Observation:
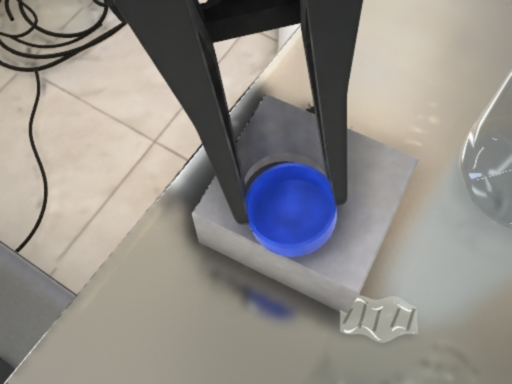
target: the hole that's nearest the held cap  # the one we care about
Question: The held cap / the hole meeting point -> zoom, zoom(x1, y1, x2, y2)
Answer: zoom(160, 60, 450, 350)
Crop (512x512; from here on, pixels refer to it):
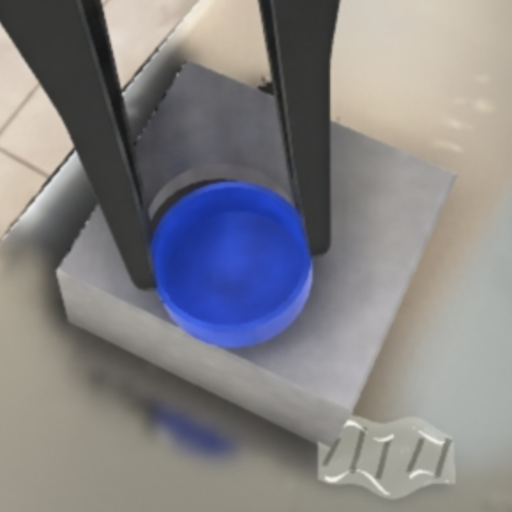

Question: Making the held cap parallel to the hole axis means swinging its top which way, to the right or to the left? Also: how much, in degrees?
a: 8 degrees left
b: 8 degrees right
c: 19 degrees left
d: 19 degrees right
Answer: b

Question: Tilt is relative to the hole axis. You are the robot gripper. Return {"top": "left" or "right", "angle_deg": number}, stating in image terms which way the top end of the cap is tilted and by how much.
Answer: {"top": "left", "angle_deg": 8}

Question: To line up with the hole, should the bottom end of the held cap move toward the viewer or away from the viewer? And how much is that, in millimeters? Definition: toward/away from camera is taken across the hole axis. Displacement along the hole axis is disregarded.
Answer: away, 13 mm

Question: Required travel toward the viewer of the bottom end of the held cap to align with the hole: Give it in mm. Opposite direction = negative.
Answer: -13

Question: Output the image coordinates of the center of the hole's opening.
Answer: (223, 232)

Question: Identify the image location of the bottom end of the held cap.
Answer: (235, 276)

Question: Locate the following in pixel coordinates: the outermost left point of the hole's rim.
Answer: (145, 222)

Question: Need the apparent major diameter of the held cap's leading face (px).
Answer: 153 px

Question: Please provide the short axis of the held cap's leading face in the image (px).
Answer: 140 px

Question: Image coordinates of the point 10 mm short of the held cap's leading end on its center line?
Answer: (230, 256)

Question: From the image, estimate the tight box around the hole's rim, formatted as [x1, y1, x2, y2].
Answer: [144, 163, 302, 305]

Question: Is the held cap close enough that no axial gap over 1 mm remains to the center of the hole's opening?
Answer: no

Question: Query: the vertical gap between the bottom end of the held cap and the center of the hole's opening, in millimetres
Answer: 8 mm

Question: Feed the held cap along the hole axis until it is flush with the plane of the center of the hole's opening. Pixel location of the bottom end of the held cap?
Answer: (232, 292)

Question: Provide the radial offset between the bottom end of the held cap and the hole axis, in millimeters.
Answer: 13 mm
